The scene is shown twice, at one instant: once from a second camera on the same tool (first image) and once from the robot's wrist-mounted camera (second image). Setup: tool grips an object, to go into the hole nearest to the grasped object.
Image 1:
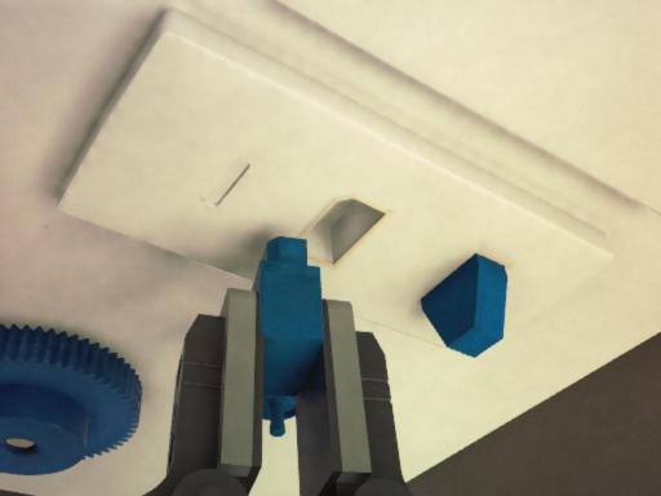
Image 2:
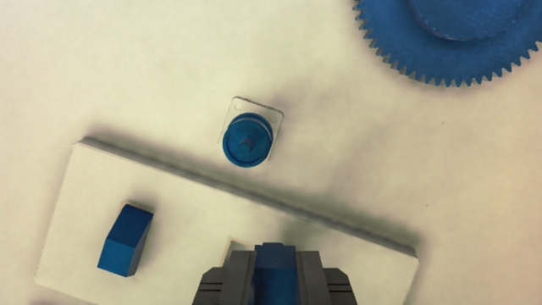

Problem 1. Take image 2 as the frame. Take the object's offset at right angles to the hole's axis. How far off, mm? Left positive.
-11.5 mm
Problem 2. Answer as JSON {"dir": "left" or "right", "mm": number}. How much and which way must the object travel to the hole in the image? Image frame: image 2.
{"dir": "left", "mm": 11.5}
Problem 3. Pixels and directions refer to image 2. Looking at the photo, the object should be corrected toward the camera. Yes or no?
No
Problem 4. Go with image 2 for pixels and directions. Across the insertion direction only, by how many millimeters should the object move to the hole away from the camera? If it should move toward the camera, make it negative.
+6.0 mm
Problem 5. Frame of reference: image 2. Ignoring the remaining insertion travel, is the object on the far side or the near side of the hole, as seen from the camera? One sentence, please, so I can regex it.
It is on the near side.
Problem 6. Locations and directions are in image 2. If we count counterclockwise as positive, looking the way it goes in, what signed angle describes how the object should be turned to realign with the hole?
-19°
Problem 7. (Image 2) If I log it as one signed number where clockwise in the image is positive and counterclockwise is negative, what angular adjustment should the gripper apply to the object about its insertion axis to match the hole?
19°
